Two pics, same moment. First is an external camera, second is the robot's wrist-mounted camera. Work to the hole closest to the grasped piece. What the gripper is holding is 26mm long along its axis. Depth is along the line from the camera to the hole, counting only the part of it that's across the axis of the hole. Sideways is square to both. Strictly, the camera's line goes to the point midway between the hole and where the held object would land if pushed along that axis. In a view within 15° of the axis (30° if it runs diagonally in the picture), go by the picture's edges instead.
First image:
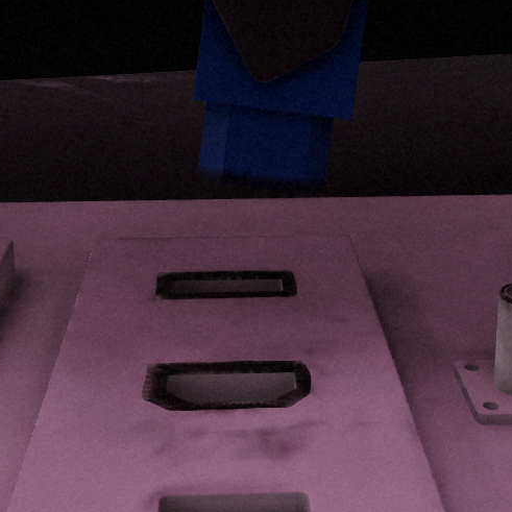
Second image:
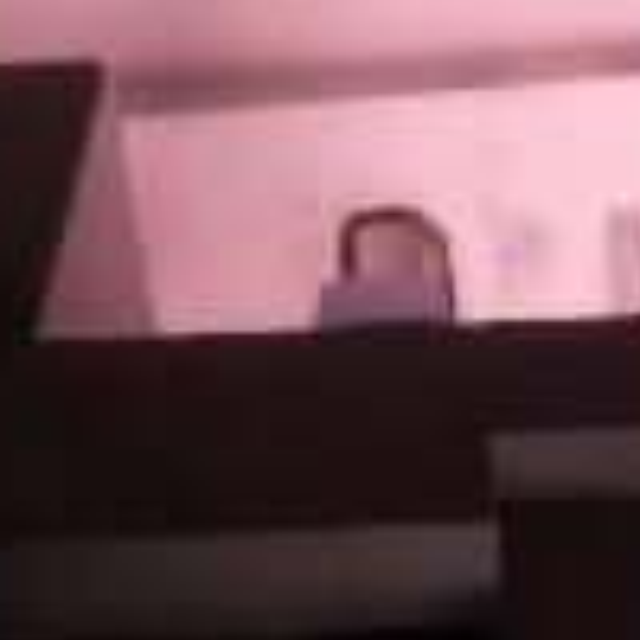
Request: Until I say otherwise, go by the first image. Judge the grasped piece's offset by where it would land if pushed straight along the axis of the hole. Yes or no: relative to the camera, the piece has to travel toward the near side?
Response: Yes
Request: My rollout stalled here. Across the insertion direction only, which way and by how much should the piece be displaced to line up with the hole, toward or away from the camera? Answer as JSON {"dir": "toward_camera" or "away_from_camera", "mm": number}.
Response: {"dir": "toward_camera", "mm": 6}
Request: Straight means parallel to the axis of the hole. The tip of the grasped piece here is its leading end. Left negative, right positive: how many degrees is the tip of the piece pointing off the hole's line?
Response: -8°
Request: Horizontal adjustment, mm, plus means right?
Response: -4 mm
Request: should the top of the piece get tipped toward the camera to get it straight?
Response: yes
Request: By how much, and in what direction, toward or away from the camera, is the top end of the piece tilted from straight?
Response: 7° away from the camera
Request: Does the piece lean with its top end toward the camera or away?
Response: away
